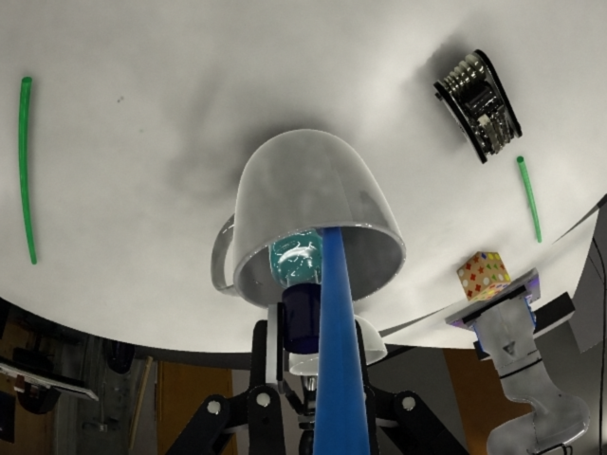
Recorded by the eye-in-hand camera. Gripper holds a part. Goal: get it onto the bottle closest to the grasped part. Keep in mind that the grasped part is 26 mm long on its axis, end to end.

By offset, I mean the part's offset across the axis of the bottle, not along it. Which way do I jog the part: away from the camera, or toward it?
away
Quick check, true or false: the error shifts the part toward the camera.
True
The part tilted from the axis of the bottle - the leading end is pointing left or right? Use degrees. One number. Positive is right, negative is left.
+2
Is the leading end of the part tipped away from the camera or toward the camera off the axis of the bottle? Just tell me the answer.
away
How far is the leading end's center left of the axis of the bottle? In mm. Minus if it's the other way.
-0.1
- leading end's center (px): (304, 294)
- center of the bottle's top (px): (301, 274)
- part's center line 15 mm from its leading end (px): (307, 323)
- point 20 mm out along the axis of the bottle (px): (306, 310)
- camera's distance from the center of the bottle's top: 14.8 cm
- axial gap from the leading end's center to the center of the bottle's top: 12.6 mm
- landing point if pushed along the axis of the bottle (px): (301, 272)
